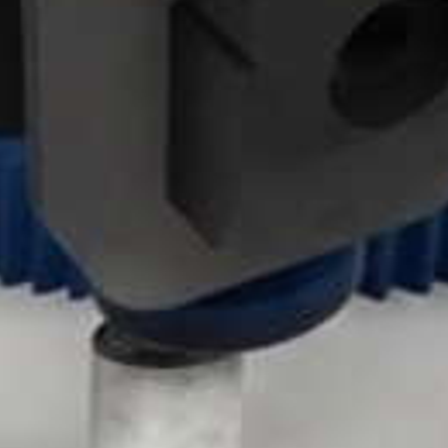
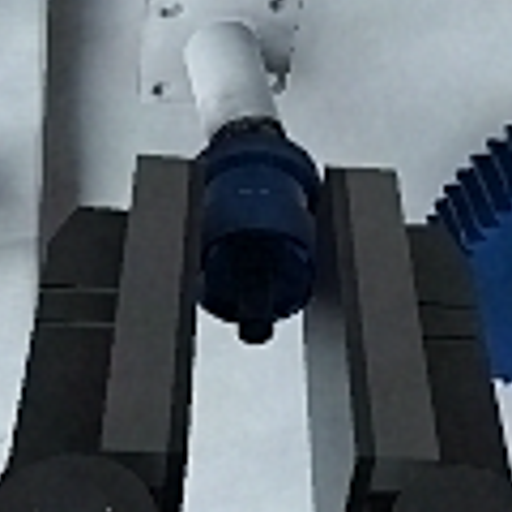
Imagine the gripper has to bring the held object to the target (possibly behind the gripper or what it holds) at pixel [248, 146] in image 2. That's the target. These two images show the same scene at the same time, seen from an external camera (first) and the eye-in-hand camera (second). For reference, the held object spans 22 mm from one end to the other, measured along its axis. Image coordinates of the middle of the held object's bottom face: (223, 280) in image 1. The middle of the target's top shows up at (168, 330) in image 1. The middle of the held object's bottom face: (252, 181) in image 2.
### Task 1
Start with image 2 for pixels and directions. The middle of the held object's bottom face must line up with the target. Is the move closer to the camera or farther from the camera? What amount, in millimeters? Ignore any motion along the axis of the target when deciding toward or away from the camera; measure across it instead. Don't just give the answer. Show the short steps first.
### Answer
Image 2: leading end at (252, 181), target at (248, 146)
Image 1: leading end at (223, 280), target at (168, 330)
Let g be the gap along the axis, d the offset away from image 2's camera, and s the offset to the right in image 2
s ≈ -0.6 mm
In image 2 it looks 3.8 mm out along the axis: 0.78 g + 0.63 d = 3.8
In image 1 it looks 2.8 mm across the axis (right is positive): 0.71 d - 0.7 s = 2.8
Solving: g = 2.2 mm, d = 3.4 mm
So: Closer, 3.4 mm
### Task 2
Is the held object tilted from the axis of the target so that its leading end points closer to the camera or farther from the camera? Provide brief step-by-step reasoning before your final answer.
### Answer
If it were straight, the held object would be seen about 52° from end-on
It's seen about 41° from end-on
Its rear end leans 52 - 41 = 11° closer to the camera, so its leading end points farther from the camera
So: Farther
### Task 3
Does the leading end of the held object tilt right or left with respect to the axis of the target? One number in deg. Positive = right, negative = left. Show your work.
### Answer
Leading end at (252, 181)
20 mm back along its center line: (255, 319)
If it were straight, that would be at (295, 338)
The difference has a component of 33.4 px left
At about 10.35 px/mm, that's 33.4 / 10.35 = 3.2 mm
Its rear end leans asin(3.2 / 20) = 9° that way, so its leading end points right
So: 9
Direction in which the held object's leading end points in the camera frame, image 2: [-0.10, -0.56, 0.83]
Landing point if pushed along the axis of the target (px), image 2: (248, 166)
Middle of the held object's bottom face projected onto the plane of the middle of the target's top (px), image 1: (221, 316)
